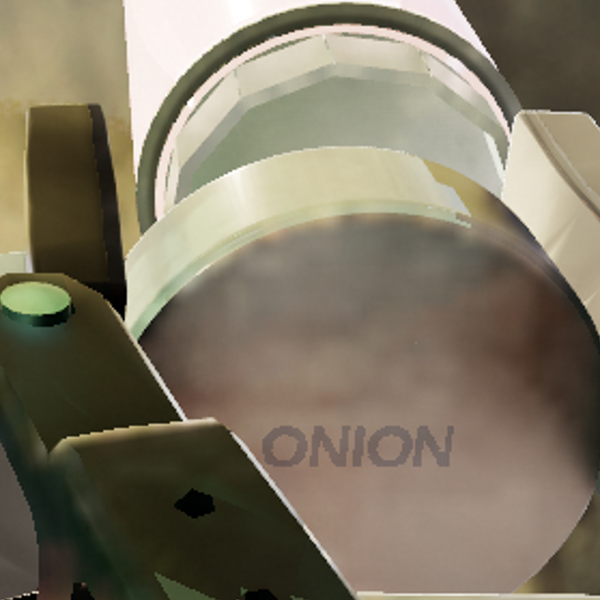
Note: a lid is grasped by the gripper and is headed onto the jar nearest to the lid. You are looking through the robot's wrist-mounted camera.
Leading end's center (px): (326, 369)
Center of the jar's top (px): (348, 233)
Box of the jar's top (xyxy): [166, 64, 529, 389]
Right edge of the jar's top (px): (528, 183)
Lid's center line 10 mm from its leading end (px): (349, 427)
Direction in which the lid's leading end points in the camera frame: [-0.04, -0.38, 0.93]
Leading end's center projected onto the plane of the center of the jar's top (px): (294, 244)
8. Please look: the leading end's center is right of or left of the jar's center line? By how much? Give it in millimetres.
Left, 6 mm
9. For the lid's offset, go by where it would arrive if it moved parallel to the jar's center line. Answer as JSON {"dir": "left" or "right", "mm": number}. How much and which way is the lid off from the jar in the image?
{"dir": "left", "mm": 6}
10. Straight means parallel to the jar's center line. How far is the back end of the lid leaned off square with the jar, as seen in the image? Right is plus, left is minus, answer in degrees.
4°
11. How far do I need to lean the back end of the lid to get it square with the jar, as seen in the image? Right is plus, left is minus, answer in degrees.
-4°
